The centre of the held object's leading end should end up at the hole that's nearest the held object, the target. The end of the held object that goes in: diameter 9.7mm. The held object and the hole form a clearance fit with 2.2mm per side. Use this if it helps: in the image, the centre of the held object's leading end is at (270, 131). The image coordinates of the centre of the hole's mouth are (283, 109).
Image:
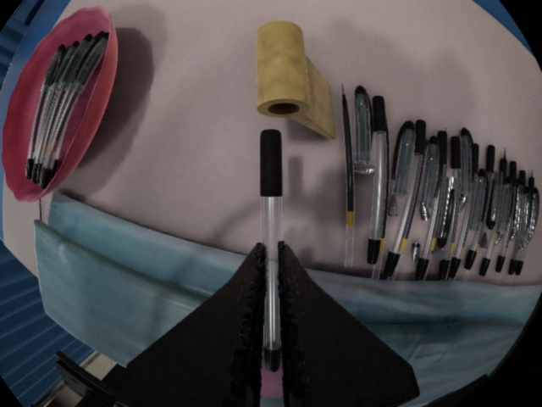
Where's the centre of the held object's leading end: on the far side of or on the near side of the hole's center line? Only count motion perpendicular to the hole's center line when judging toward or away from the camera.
Far side
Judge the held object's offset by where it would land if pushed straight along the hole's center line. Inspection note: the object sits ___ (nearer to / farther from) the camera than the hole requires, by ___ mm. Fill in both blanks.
Farther from, 2.3 mm
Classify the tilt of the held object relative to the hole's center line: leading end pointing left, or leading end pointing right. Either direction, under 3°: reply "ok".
ok
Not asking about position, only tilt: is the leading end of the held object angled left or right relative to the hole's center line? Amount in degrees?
Right, 1°
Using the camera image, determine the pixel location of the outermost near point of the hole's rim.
(283, 102)
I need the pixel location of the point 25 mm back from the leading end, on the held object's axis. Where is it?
(271, 188)
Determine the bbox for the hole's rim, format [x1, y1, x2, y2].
[267, 102, 299, 114]
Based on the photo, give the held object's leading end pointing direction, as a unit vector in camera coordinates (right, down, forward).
[-0.01, -1.00, -0.06]
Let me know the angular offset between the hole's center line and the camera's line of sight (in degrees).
69°
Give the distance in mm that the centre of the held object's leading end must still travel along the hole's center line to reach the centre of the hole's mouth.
9.5 mm
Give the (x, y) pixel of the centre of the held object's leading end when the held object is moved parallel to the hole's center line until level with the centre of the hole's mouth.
(270, 111)
